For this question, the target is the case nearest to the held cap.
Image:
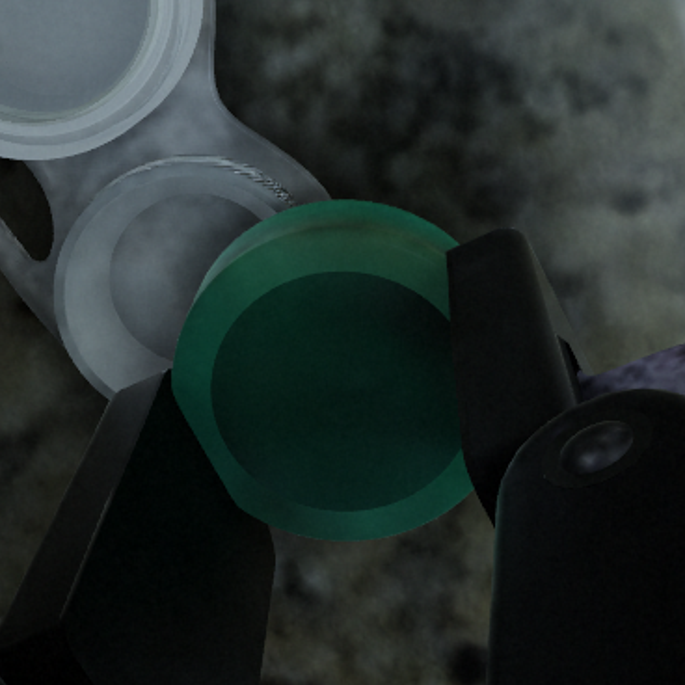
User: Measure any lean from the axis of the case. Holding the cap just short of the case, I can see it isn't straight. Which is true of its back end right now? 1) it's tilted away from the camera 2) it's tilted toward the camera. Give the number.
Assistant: 1
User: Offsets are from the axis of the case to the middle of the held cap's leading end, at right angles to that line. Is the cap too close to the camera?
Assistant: No.
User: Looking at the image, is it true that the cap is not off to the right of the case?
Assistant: No
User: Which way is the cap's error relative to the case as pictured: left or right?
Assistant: Right
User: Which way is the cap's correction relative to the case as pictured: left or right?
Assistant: Left
